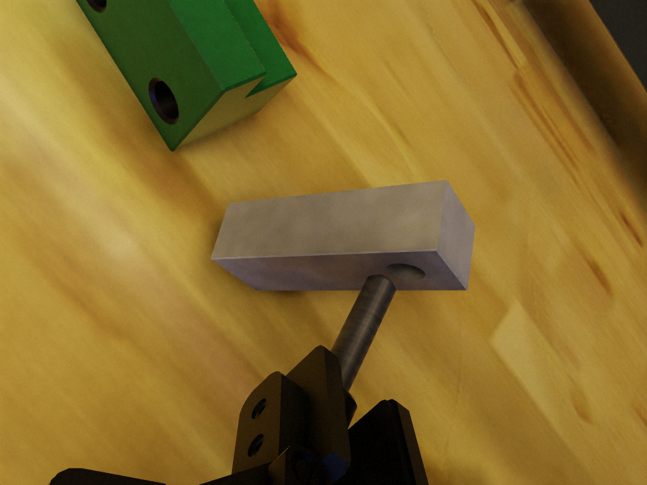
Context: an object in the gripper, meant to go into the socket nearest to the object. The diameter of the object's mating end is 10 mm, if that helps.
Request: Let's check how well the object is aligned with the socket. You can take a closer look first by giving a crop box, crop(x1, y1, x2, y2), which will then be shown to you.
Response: crop(270, 230, 480, 440)
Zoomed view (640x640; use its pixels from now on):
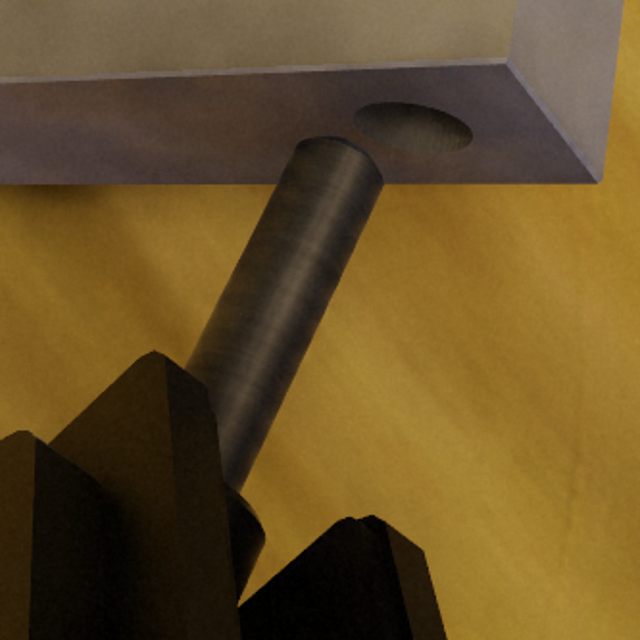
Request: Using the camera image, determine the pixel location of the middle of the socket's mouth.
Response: (412, 128)
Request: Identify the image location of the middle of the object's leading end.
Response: (344, 157)
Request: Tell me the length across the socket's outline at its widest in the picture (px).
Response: 122 px
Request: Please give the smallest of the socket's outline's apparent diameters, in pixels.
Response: 47 px
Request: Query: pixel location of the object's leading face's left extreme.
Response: (300, 139)
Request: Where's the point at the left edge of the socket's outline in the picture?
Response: (352, 117)
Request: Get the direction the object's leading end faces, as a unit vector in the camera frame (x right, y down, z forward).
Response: [0.43, -0.74, 0.51]
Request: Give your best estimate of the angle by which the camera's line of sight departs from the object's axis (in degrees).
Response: 60°
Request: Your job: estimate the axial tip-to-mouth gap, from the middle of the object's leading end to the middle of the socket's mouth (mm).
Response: 4.9 mm
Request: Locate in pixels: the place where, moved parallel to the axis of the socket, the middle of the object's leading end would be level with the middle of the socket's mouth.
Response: (352, 114)
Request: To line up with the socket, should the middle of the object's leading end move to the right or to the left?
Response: right
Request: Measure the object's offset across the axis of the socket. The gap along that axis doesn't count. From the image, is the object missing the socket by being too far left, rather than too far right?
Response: Yes
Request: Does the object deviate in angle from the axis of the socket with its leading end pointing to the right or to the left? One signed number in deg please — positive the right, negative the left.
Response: 13
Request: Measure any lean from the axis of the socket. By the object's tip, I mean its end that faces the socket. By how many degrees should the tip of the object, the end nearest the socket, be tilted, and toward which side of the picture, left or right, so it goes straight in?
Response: 13° to the left
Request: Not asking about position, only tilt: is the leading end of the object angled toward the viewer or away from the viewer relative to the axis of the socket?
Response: away
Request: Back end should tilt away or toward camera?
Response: away
